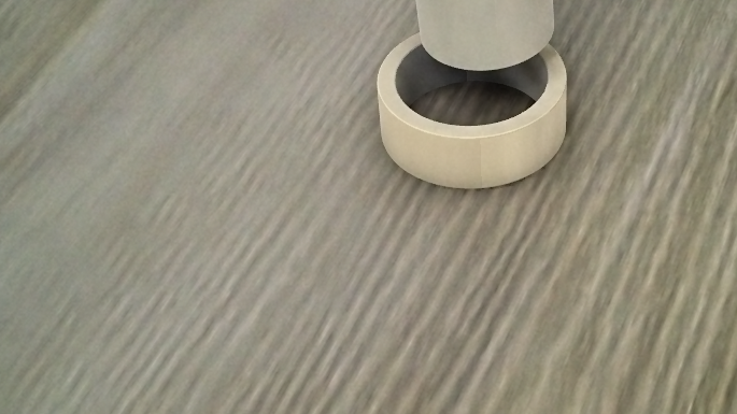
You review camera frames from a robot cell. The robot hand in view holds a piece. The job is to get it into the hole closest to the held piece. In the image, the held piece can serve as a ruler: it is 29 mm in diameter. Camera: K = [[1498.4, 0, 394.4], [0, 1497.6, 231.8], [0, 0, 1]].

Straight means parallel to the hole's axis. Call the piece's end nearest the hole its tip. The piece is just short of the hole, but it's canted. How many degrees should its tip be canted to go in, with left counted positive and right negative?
+2.9°
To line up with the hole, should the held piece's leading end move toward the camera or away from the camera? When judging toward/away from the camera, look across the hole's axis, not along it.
toward
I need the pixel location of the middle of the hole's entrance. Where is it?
(471, 76)
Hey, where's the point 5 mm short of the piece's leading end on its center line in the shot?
(485, 11)
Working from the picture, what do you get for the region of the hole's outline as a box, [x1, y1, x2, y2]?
[395, 30, 547, 124]
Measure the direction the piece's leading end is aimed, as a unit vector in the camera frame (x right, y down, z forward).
[0.11, 0.72, 0.68]
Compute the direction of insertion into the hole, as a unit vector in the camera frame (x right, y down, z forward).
[0.06, 0.72, 0.69]
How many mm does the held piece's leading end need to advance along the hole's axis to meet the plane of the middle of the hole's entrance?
5.4 mm
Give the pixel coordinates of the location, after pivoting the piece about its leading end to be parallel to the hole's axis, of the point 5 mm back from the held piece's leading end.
(486, 11)
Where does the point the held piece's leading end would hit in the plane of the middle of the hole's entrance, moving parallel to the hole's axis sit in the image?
(487, 50)
